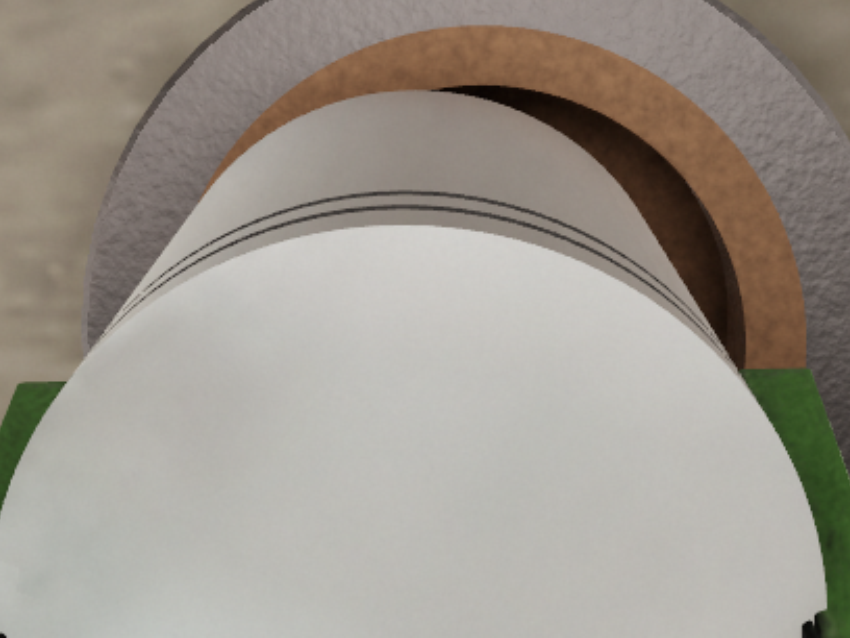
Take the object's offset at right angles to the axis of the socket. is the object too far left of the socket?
yes
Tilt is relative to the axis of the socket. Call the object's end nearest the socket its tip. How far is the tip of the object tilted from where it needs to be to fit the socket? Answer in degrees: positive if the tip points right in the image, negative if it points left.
-4°
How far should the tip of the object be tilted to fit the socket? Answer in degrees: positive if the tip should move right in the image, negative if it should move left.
+4°
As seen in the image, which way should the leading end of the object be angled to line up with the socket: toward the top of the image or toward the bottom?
bottom
